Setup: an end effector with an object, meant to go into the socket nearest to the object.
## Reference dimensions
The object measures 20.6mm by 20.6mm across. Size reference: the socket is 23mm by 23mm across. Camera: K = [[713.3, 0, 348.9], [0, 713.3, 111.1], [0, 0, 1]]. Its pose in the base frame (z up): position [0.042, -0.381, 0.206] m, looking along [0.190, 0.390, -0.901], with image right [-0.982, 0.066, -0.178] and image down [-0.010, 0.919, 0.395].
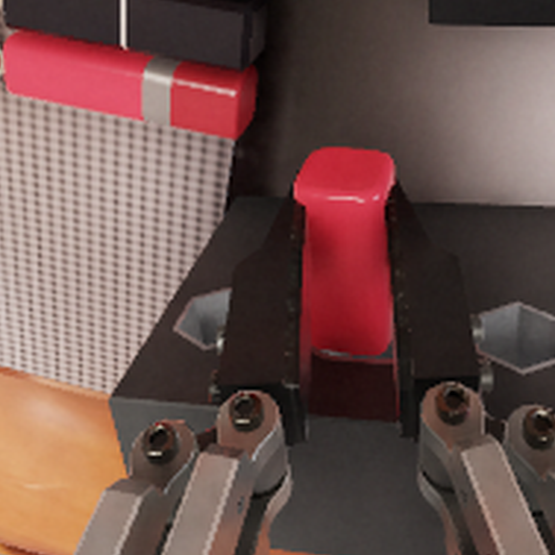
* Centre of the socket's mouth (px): [365, 325]
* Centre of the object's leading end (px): [353, 322]
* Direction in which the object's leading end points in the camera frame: [0.05, 0.89, 0.46]
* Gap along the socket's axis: 1.1 mm
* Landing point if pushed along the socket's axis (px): [354, 326]
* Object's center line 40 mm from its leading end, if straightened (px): [342, 184]
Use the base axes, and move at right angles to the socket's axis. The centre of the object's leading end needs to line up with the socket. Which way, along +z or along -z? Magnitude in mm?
-z, 0.7 mm
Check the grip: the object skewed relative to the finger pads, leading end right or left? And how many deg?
0°
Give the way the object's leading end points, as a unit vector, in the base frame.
[0.03, 1.00, -0.07]
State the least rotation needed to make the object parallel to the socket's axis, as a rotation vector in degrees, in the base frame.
[4, 0, 2]
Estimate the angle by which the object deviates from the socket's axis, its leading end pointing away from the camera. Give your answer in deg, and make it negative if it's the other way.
4
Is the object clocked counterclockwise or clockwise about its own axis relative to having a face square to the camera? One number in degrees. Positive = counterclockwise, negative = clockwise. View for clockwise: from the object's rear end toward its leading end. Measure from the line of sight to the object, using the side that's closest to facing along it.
-16
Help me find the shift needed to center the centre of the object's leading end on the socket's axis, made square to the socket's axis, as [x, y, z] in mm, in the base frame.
[-2.8, 0.0, -0.7]
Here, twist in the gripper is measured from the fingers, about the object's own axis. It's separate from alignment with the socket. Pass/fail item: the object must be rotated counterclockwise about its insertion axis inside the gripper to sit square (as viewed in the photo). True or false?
True
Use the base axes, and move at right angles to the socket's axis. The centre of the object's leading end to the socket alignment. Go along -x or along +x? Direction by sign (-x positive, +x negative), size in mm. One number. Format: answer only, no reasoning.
2.8
